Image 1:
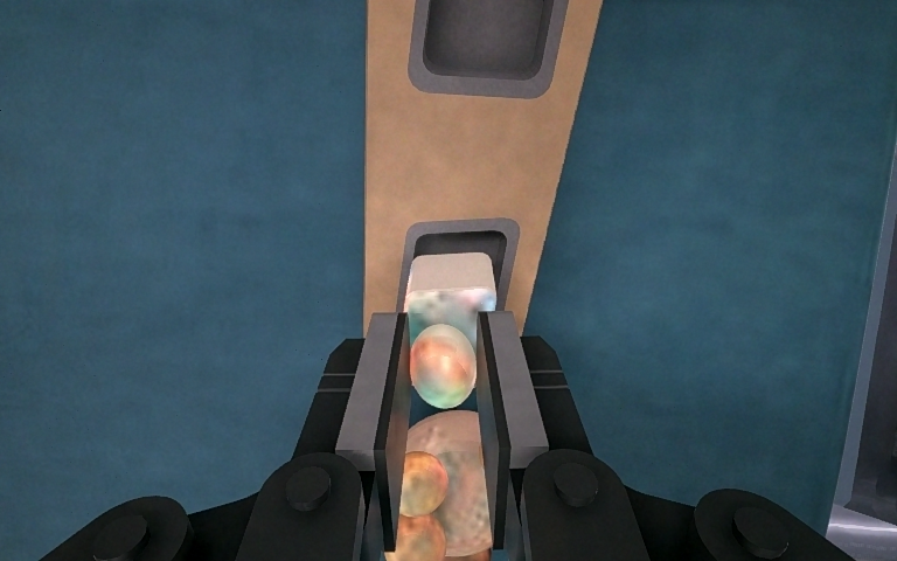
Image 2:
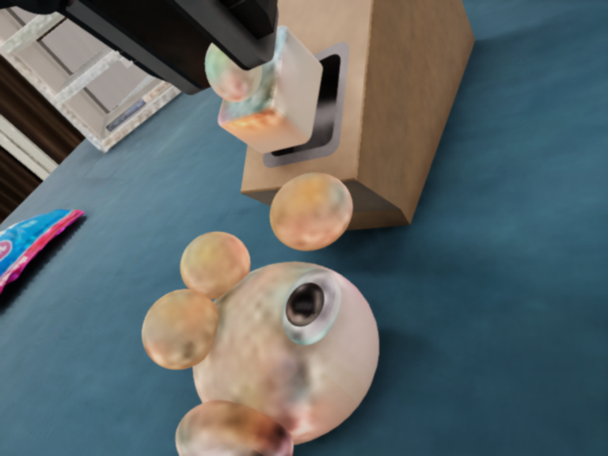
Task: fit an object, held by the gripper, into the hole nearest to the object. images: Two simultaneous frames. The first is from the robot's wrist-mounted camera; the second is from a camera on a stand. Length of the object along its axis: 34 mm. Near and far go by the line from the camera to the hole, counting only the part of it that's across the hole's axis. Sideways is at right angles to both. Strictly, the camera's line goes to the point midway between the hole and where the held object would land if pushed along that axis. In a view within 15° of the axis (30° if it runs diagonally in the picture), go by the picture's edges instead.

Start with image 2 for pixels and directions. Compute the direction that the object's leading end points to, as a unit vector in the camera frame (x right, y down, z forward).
[0.58, 0.31, 0.75]
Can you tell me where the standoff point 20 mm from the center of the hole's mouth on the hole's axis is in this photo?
(263, 74)
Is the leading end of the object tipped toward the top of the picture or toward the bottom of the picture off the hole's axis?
down
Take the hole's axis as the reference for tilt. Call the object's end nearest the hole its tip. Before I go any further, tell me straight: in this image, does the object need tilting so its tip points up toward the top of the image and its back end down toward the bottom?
Yes
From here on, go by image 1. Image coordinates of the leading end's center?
(444, 297)
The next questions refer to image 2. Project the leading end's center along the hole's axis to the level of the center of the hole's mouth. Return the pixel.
(298, 115)
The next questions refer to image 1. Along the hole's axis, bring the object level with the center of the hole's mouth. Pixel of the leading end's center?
(444, 289)
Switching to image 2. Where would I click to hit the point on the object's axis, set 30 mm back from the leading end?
(223, 53)
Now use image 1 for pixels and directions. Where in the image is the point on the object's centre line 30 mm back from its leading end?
(442, 371)
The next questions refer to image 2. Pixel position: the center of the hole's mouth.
(304, 106)
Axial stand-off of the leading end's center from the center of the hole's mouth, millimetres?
3.5 mm
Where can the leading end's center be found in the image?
(291, 111)
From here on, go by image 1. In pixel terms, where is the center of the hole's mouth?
(453, 281)
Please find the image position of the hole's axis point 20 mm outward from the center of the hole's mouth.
(453, 328)
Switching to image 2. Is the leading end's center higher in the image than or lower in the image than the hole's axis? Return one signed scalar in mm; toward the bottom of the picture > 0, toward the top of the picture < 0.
3.5
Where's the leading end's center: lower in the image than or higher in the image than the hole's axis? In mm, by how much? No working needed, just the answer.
lower, 3.5 mm
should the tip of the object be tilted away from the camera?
yes
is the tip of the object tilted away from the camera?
no
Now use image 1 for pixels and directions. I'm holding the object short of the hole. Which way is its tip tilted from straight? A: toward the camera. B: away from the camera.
B
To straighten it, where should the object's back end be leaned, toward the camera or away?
It should be leaned away from the camera.
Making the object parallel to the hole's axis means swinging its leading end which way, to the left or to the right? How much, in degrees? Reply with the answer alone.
0°
